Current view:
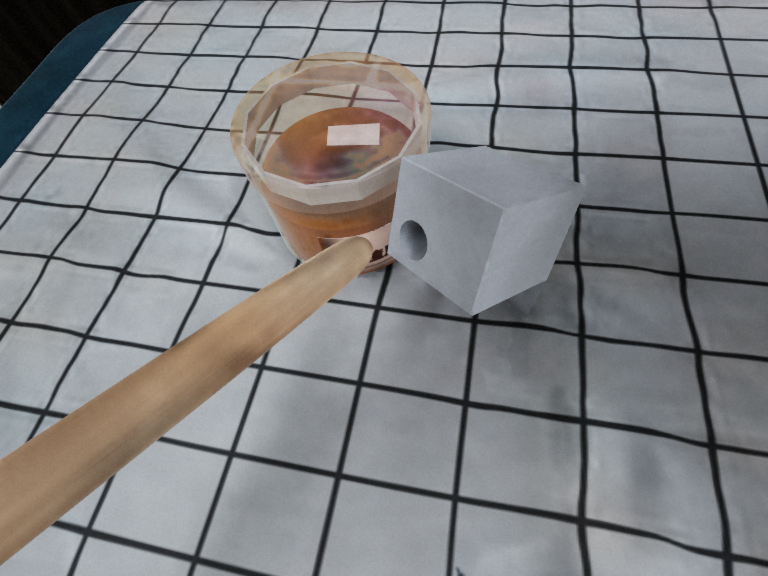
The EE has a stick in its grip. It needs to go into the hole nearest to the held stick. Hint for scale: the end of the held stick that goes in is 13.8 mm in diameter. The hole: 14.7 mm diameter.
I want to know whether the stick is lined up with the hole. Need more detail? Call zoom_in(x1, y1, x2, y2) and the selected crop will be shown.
zoom_in(170, 150, 430, 410)
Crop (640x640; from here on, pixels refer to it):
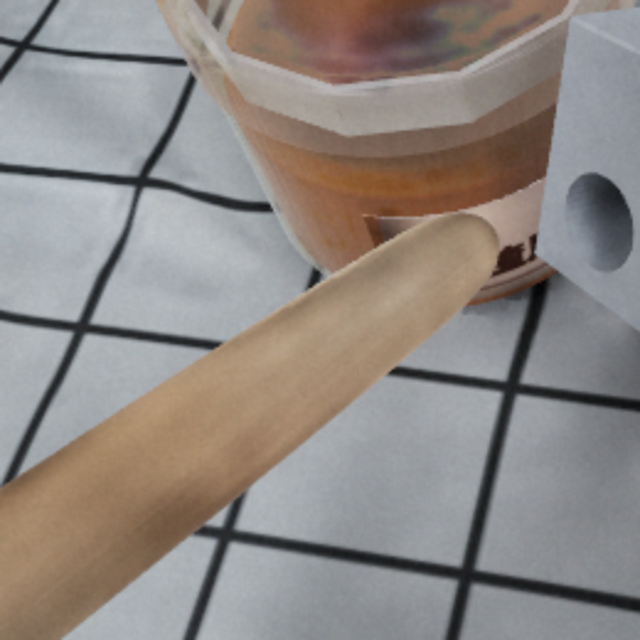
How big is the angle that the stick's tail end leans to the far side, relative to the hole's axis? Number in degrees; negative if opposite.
-7
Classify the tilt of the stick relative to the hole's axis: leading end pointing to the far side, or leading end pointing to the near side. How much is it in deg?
7° to the far side
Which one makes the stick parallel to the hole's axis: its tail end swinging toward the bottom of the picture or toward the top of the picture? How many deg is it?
16° up
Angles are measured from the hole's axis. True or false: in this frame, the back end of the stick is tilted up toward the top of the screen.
False
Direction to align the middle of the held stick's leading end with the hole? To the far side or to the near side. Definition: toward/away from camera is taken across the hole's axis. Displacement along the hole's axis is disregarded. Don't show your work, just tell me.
near side
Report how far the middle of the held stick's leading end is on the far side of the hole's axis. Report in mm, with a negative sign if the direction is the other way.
2
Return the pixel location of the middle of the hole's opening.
[597, 223]
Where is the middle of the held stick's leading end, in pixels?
[481, 235]
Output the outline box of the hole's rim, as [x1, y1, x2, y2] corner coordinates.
[564, 172, 633, 272]
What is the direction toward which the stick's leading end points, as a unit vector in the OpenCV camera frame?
[0.60, -0.52, 0.61]
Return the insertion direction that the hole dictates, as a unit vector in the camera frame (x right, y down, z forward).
[0.78, -0.28, 0.57]
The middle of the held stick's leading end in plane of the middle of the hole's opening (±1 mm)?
no
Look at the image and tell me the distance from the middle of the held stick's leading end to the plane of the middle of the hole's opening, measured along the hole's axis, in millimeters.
19
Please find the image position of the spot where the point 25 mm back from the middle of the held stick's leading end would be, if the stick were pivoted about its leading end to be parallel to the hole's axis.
[318, 280]
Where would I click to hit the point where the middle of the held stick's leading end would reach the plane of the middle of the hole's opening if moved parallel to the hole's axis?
[583, 207]
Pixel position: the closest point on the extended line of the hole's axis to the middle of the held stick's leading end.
[496, 252]
